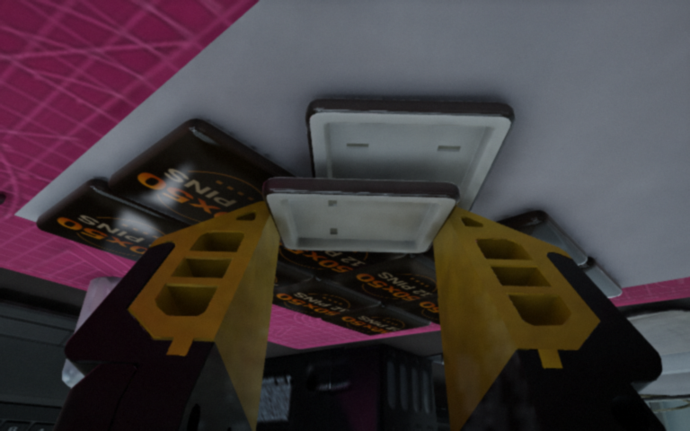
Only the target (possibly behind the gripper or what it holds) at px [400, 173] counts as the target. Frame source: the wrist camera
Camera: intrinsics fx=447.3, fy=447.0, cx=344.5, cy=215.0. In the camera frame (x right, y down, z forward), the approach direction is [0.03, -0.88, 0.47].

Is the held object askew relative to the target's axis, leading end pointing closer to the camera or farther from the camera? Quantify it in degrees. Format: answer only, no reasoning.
7 deg closer
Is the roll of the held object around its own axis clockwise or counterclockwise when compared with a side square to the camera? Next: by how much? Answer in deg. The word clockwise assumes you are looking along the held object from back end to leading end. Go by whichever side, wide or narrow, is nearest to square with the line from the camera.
2 deg clockwise
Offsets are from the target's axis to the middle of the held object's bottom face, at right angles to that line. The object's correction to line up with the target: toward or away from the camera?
Toward
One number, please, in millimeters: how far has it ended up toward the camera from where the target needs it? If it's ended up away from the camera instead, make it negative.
-12.3 mm
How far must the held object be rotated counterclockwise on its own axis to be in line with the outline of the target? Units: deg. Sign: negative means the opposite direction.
1
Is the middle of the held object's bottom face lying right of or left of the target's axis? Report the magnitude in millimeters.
12.3 mm left
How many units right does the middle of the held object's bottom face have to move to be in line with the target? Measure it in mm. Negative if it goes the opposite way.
12.3
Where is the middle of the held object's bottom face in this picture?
(358, 208)
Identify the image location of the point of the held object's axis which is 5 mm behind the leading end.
(358, 224)
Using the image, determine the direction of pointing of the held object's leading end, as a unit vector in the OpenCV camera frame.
[0.02, -0.93, 0.36]
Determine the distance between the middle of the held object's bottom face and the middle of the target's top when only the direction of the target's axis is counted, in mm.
4.6
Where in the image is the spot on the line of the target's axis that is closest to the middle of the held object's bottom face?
(401, 186)
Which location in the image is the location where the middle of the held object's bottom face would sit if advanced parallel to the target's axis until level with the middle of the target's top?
(358, 195)
